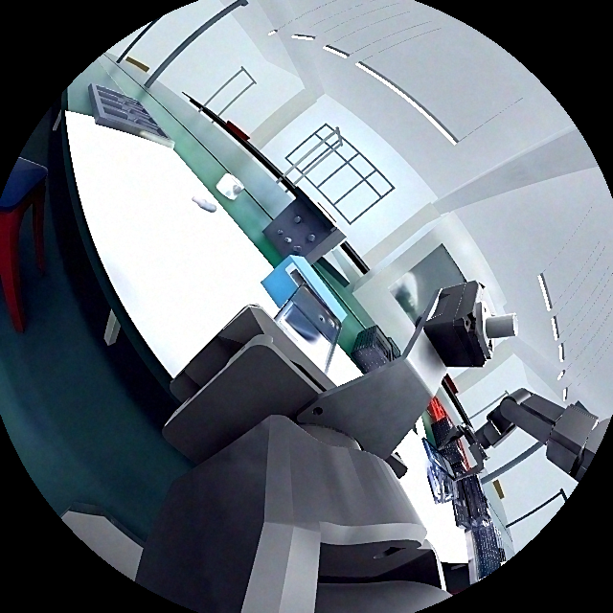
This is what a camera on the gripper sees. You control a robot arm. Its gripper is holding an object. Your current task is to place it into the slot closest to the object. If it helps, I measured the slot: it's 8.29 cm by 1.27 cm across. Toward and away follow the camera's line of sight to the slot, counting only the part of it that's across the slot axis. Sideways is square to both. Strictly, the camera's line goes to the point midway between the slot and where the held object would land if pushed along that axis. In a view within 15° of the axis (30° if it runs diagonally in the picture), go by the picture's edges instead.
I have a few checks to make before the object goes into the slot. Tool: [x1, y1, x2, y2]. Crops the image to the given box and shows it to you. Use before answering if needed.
[250, 240, 380, 370]
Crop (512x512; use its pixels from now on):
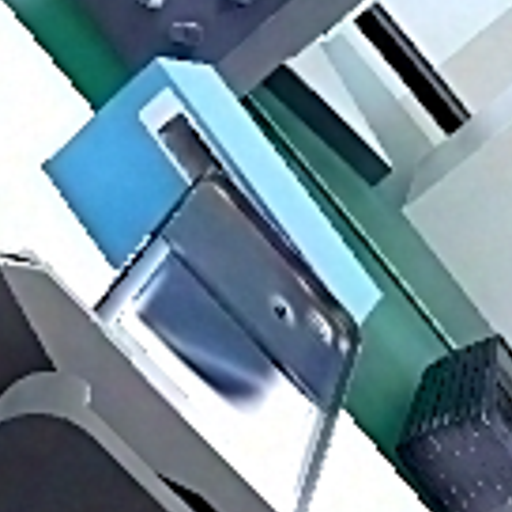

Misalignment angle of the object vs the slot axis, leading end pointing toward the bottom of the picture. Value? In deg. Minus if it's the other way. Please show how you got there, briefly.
Leading end at (285, 252)
50 mm back along its center line: (245, 331)
If it were straight, that would be at (239, 279)
The difference has a component of 50.6 px toward the bottom of the picture
At about 3.57 px/mm, that's 50.6 / 3.57 = 14.2 mm
Its tail end leans asin(14.2 / 50) = 16° that way, so its leading end points toward the top of the picture
Final answer: -16

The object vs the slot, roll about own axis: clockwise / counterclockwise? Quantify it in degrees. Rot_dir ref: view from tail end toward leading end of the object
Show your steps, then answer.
Across its leading end, its midline runs from (216, 175) to (351, 326)
Matched to the slot, that would run from (216, 175) to (351, 326)
So it's rolled about 0°
Final answer: 0°

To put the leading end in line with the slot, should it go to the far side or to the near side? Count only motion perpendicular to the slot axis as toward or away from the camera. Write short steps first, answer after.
Leading end at (285, 252), slot at (237, 214)
Gap along the axis ≈ 11.0 mm
Pushed straight in, it lands at (293, 248)
Its miss has a component of 37.9 px to the near side
Scale that way ≈ 2.76 px/mm
Offset = 37.9 / 2.76 = 13.7 mm
Final answer: far side
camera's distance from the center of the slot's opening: 30.7 cm
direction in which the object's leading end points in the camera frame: [0.29, -0.45, 0.85]
